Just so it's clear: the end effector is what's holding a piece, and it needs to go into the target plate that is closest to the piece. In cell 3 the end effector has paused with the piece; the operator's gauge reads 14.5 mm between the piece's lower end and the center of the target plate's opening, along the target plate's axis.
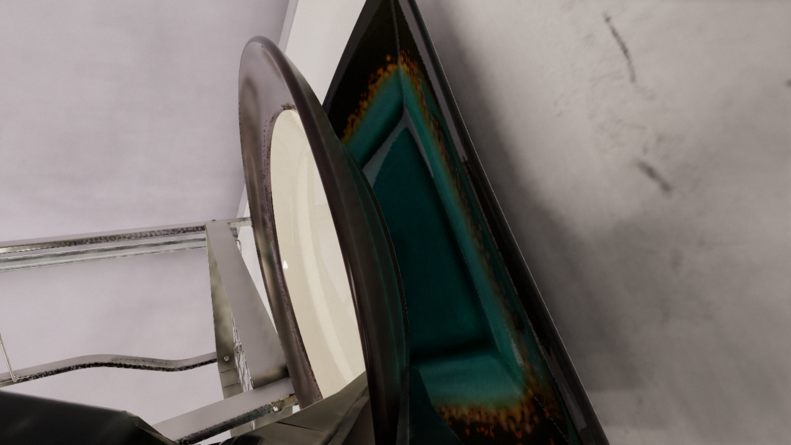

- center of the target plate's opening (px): [366, 268]
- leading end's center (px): [341, 271]
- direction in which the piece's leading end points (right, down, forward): [0.87, -0.18, 0.45]
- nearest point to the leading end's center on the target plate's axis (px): [343, 273]

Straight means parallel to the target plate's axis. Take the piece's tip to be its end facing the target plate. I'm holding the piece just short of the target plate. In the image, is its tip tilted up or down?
Up

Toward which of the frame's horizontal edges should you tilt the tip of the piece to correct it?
Toward the bottom edge

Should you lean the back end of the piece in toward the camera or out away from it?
toward

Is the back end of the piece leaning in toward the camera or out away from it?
away

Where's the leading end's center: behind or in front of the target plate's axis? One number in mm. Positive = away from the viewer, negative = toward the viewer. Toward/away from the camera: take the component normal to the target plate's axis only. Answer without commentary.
+2

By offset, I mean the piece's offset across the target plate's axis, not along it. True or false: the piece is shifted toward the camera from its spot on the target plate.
False
